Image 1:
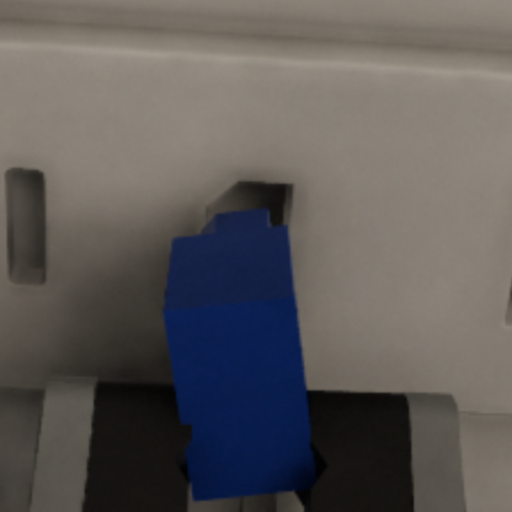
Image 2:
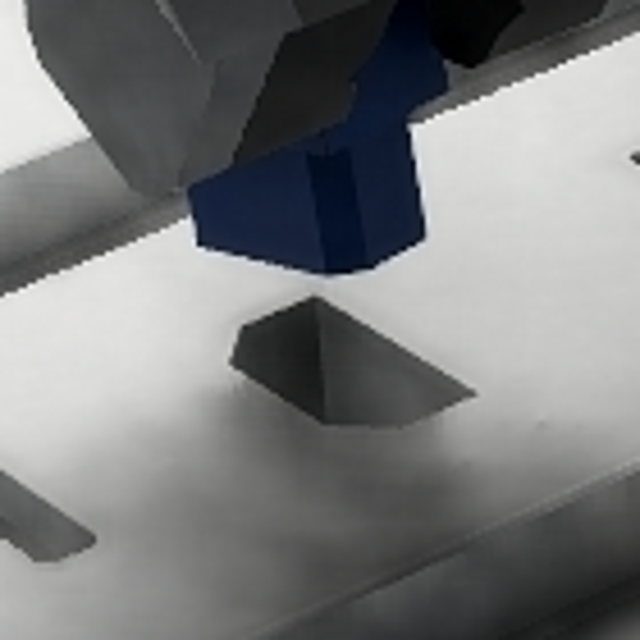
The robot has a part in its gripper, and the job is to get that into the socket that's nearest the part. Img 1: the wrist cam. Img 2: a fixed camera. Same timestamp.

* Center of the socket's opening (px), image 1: [246, 248]
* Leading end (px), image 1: [241, 277]
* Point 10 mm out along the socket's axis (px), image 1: [245, 295]
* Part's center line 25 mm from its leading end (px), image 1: [242, 394]
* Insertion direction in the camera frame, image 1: [0.00, -0.46, 0.89]
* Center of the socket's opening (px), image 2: [337, 367]
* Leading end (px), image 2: [301, 240]
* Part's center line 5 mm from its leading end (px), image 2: [290, 173]
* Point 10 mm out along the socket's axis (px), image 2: [326, 241]
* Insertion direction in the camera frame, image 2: [0.12, 0.88, 0.45]
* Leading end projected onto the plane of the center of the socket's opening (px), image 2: [311, 359]
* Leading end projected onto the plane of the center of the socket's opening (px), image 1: [242, 233]

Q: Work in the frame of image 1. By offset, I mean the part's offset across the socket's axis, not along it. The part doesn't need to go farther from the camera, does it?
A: Yes, it does.

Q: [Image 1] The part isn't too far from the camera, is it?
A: No, it isn't.

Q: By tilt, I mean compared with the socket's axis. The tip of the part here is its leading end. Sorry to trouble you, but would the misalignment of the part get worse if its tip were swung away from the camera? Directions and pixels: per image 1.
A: Yes

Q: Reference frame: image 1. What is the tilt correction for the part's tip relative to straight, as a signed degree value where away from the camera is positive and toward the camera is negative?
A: -8°

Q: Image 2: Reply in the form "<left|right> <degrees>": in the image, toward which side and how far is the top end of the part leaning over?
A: left 4

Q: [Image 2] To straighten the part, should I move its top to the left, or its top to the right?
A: Top to the right

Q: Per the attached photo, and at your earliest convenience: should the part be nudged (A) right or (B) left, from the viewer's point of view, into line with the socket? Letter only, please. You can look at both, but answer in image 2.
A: A

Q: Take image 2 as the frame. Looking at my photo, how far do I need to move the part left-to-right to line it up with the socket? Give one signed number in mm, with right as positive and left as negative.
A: +2 mm

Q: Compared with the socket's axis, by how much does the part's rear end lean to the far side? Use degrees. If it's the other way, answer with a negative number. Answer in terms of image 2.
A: 7
